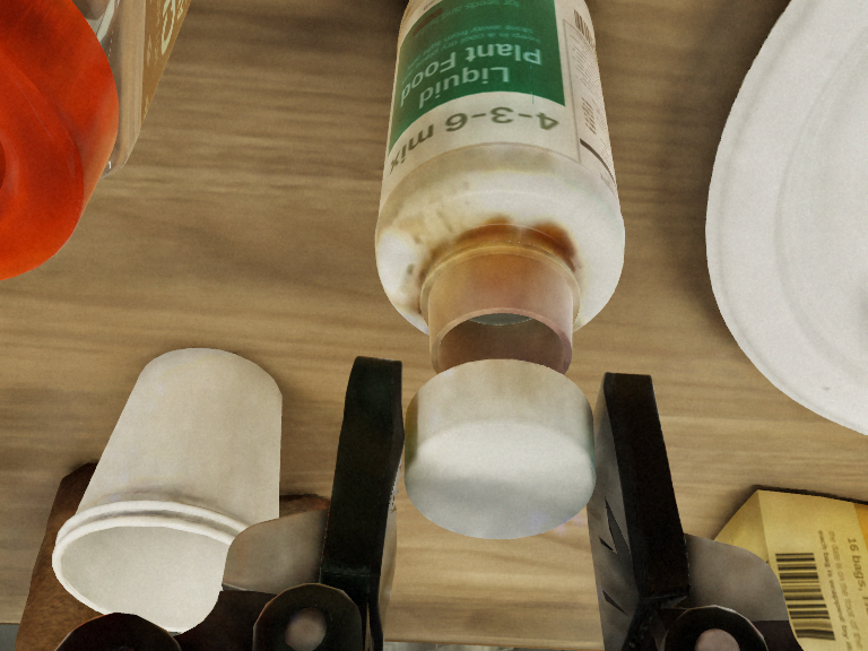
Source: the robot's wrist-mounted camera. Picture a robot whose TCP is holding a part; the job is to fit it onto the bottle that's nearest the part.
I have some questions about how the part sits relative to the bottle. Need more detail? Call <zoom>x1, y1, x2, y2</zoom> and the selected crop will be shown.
<zoom>330, 220, 660, 550</zoom>
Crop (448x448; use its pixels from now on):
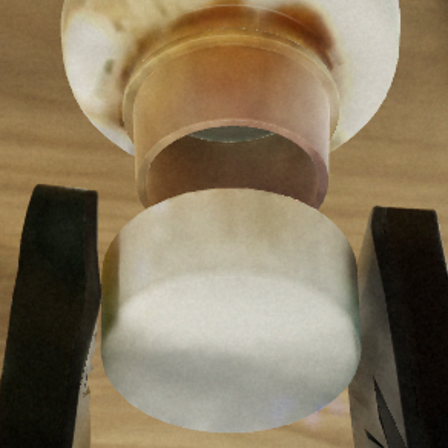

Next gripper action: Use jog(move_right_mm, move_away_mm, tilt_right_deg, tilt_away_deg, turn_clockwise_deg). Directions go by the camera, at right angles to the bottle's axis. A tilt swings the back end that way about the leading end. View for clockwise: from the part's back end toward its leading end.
jog(0.5, 1.7, 0, 3, 0)

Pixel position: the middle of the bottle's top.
(231, 186)

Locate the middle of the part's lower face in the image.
(228, 273)

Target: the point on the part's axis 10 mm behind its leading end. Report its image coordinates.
(230, 348)

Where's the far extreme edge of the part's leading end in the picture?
(230, 351)

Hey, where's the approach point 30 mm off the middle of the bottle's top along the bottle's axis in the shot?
(237, 413)

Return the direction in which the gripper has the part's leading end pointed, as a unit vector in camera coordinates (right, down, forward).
[0.03, -0.69, 0.72]

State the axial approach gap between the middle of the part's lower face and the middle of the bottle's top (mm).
14

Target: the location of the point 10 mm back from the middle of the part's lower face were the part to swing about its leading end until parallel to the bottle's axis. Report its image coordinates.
(230, 351)

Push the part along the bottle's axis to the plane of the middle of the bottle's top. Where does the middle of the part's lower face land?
(226, 176)
